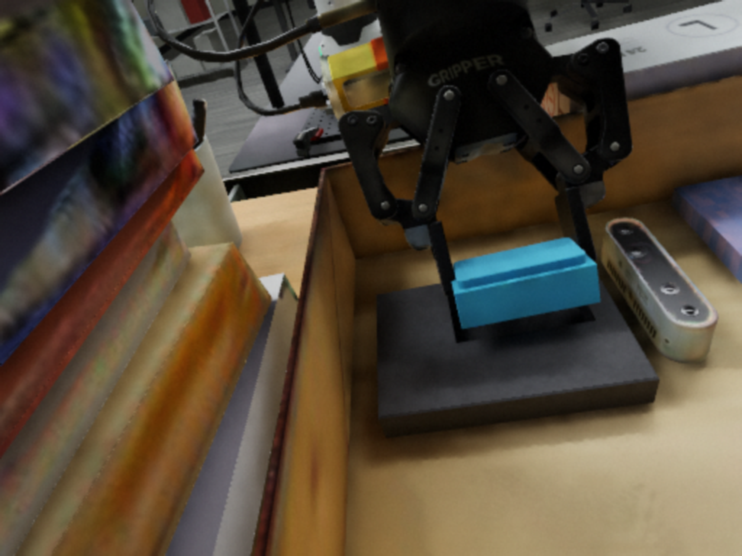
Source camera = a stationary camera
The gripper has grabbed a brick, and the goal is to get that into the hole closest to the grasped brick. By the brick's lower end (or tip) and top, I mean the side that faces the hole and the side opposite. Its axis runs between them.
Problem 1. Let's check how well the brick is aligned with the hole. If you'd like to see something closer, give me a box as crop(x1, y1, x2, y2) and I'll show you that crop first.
crop(390, 190, 700, 500)
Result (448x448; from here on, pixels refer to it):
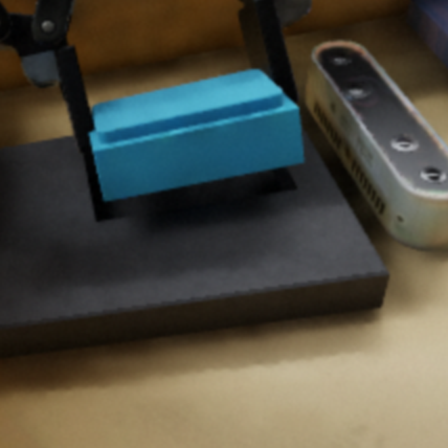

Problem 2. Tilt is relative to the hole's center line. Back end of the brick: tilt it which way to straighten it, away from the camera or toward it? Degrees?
Toward the camera, 18°

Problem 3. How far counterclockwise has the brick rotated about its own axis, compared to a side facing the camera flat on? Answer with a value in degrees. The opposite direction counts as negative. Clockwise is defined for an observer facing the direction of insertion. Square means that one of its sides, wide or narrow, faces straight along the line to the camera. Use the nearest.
8

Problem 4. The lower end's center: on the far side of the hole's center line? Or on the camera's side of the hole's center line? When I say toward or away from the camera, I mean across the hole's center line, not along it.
camera's side

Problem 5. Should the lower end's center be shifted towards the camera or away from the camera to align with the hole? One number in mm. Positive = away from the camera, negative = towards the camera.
8
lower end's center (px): x=191, y=162
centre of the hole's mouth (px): x=182, y=169
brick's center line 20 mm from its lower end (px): x=182, y=109
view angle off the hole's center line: 45°
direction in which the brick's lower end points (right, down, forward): [0.26, 0.90, 0.34]
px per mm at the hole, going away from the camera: 1.9
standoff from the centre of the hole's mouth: 12 mm
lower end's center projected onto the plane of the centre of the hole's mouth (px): x=192, y=185
